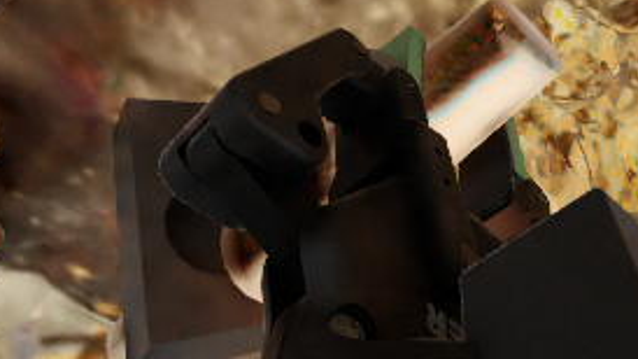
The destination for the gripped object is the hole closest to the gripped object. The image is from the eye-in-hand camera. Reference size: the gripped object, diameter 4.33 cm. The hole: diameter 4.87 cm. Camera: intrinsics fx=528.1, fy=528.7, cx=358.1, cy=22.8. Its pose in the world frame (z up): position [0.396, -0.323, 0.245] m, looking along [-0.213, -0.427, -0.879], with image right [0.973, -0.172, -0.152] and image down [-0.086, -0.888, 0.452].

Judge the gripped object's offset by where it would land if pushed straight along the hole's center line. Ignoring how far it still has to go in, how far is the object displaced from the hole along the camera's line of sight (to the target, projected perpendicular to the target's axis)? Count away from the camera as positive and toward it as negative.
-6.1 mm
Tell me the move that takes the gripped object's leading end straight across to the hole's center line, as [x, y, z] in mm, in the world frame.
[-17.4, 14.0, -9.8]
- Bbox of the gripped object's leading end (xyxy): [219, 208, 300, 305]
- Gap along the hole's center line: 7.0 mm
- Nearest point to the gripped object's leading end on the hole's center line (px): (224, 214)
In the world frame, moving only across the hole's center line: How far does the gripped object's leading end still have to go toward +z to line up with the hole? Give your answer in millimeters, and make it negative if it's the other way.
-9.8
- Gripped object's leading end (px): (261, 254)
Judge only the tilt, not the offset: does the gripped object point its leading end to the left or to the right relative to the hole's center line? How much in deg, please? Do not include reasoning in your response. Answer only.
11° left
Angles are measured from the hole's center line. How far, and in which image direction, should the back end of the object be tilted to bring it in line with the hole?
11° to the left
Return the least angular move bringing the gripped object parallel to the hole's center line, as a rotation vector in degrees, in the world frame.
[4, -3, 12]
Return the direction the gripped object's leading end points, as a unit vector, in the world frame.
[-0.77, -0.63, 0.09]
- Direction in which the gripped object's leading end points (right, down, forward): [-0.66, 0.66, 0.35]
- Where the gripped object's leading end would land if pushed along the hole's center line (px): (255, 263)
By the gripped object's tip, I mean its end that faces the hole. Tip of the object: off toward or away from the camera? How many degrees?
Toward, 7°
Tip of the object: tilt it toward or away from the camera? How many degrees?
Away, 7°
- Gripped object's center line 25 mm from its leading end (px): (296, 224)
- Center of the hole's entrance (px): (219, 223)
